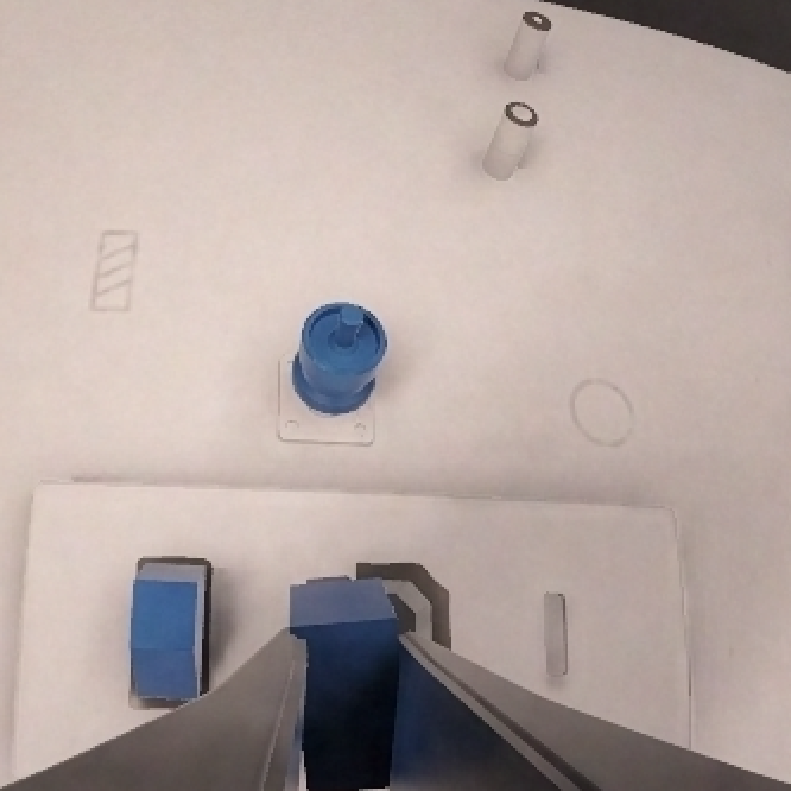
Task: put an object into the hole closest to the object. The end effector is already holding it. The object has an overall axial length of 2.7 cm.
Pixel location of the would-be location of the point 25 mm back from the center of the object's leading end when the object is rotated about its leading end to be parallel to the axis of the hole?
(370, 600)
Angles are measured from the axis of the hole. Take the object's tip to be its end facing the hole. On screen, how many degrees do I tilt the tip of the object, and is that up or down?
27.5°, down
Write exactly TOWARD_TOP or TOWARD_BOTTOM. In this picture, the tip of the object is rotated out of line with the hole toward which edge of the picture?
TOWARD_TOP
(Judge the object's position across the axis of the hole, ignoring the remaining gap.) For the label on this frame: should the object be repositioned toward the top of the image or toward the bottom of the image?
Top
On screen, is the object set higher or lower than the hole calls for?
lower
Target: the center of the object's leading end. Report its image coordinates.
(338, 632)
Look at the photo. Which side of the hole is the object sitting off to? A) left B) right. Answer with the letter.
A
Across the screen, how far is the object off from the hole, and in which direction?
12.4 mm to the left
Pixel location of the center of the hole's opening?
(403, 635)
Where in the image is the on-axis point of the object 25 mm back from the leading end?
(349, 704)
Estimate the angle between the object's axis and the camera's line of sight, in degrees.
19.6 degrees
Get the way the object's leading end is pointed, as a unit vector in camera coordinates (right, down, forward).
[0.04, -0.22, 0.97]
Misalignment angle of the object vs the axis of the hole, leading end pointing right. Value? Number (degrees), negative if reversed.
4.9
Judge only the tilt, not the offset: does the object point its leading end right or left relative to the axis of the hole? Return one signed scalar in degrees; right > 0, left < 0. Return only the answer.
4.9
